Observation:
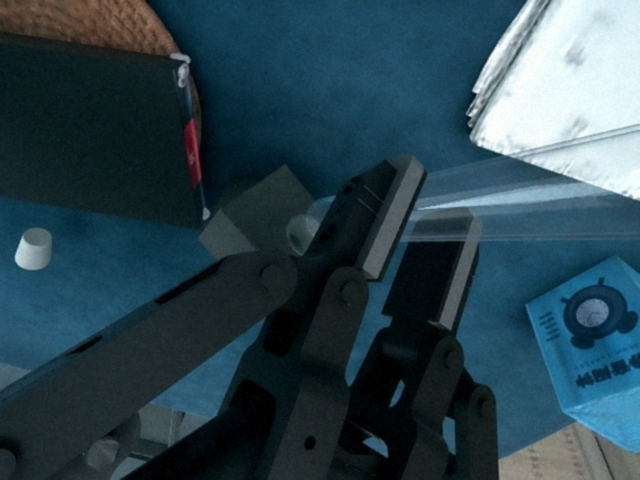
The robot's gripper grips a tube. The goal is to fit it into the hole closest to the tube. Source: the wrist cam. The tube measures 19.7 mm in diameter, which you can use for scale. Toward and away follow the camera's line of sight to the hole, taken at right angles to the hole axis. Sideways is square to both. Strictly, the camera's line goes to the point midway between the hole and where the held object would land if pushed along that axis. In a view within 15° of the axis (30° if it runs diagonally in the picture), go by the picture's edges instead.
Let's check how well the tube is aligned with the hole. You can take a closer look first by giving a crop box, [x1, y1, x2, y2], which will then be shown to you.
[250, 180, 360, 290]
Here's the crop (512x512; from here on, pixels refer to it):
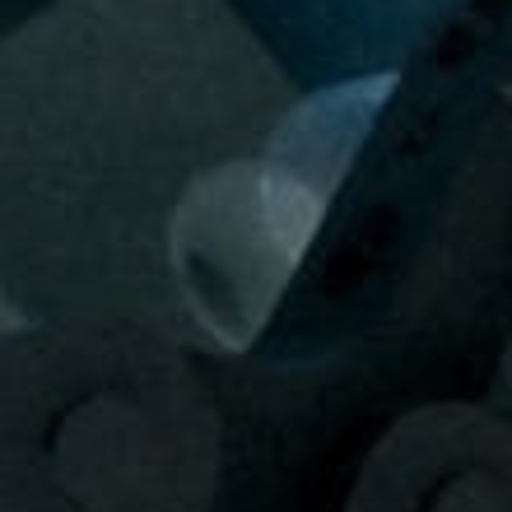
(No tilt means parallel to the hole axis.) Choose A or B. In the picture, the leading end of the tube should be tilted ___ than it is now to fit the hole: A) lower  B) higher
A
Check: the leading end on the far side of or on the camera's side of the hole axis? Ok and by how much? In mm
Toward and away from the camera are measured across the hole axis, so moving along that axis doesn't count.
2.7 mm to the camera's side
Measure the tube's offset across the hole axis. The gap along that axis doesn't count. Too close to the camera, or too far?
Too close.
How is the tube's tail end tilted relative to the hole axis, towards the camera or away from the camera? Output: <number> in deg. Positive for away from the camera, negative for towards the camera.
-14
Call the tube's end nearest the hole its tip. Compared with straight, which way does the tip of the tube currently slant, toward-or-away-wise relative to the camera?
Away from the camera
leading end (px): (349, 188)
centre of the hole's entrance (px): (267, 259)
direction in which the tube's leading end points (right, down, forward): [-0.46, 0.01, 0.89]
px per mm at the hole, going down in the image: 9.3
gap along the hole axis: 21.4 mm
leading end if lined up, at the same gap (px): (374, 186)
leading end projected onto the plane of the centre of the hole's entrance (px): (243, 261)
